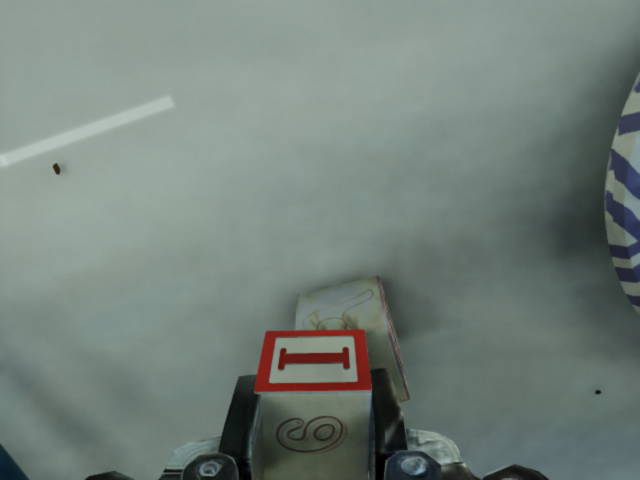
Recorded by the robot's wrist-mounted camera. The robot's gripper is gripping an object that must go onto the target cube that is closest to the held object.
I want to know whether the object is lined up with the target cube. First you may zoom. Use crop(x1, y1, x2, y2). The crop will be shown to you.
crop(120, 160, 440, 480)
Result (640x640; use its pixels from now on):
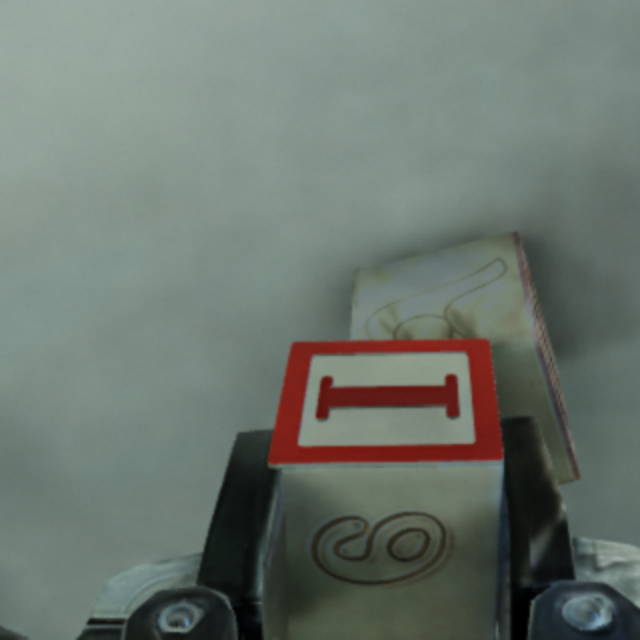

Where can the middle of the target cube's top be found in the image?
x=467, y=432

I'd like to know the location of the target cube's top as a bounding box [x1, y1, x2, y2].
[346, 332, 582, 523]

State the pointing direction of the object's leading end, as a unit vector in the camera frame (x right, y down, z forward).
[0.00, -0.37, 0.93]

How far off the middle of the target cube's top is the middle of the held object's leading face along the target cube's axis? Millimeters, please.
2.4 mm

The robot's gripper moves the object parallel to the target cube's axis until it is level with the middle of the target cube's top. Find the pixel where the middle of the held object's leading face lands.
x=390, y=414

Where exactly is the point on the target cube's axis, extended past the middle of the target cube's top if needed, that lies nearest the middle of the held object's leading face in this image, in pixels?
x=468, y=443

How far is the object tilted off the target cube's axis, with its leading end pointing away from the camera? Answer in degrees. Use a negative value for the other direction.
+5

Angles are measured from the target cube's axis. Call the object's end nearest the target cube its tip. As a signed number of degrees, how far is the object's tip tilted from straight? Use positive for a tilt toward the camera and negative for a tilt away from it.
-5°

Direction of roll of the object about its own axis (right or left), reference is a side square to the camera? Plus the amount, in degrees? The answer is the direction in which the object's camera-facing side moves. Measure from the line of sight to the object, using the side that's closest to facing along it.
1° left

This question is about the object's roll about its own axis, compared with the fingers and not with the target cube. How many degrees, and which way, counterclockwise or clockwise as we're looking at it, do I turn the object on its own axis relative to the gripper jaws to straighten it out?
2 degrees counterclockwise

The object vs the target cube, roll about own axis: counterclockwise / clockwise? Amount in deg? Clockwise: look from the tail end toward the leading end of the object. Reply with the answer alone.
17° clockwise

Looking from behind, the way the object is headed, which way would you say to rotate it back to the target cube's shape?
Counterclockwise.

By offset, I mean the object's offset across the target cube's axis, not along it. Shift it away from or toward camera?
Away

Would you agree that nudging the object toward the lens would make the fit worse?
Yes

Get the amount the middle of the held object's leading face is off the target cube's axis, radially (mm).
12.7
